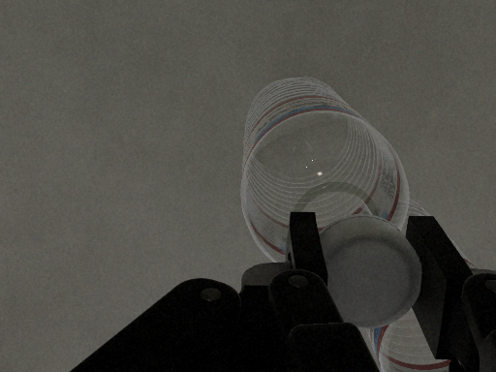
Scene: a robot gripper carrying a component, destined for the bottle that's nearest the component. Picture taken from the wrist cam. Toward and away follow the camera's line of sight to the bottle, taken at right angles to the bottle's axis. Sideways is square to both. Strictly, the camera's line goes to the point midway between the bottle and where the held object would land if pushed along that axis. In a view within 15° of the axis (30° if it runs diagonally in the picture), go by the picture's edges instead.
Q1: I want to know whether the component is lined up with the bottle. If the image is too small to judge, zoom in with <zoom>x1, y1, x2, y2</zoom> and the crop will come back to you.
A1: <zoom>200, 150, 390, 340</zoom>
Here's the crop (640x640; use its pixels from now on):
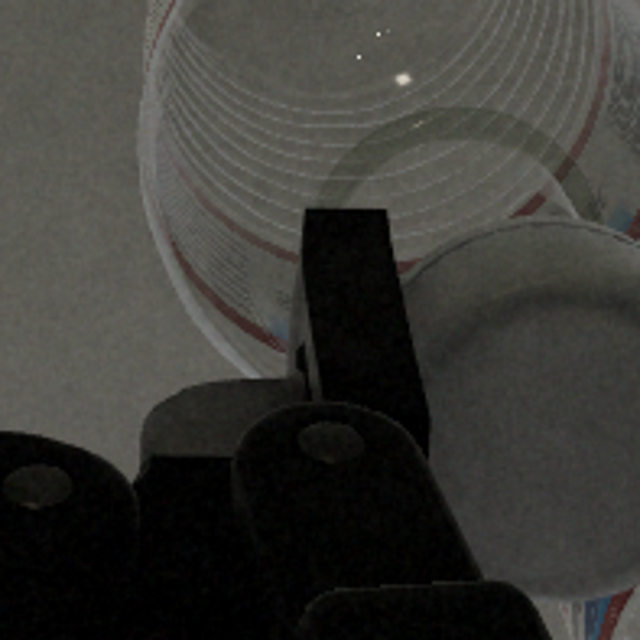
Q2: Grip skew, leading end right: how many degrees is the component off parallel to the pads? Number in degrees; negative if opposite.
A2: 0
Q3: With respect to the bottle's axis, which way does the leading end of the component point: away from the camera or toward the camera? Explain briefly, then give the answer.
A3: Leading end at x=534, y=378
10 mm back along its center line: x=557, y=421
If it were straight, that would be at x=557, y=430
The difference has a component of 9.0 px toward the camera
At about 11.71 px/mm, that's 9.0 / 11.71 = 0.8 mm
Its back end leans asin(0.8 / 10) = 5° that way, so its leading end points away from the camera
=> Away
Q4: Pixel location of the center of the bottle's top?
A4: x=455, y=257
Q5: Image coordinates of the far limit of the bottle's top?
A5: x=509, y=386
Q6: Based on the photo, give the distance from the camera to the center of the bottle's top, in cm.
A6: 19.7 cm
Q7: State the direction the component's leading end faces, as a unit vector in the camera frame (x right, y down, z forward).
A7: [0.01, -0.20, 0.98]
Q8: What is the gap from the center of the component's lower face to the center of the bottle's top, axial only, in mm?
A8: 30.8 mm
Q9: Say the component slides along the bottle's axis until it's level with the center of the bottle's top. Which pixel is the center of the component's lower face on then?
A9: x=479, y=249
